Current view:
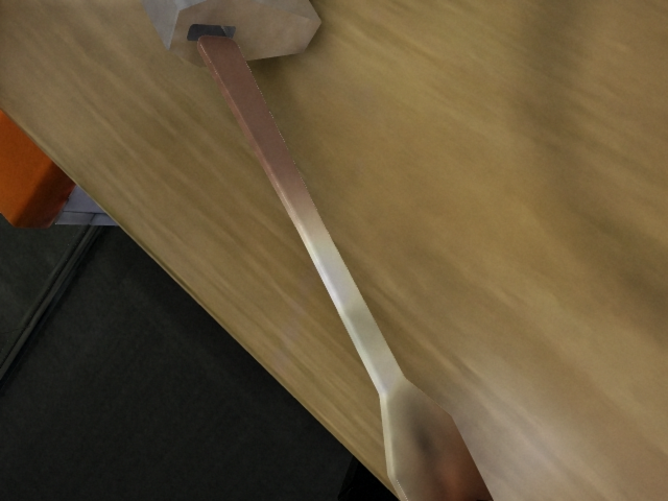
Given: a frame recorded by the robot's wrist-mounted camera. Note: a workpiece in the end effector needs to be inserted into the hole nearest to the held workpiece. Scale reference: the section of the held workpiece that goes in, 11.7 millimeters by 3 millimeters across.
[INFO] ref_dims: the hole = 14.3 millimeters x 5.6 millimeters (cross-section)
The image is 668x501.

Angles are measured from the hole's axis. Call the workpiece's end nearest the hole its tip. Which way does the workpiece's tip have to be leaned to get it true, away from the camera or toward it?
Toward
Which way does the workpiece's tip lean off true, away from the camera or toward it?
Away
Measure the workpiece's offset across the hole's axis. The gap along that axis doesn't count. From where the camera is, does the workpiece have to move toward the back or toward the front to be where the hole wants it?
back
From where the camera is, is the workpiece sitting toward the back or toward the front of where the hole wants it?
front
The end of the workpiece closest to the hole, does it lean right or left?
It leans right.
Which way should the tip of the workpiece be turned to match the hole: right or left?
Left
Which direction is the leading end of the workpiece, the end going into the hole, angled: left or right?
right
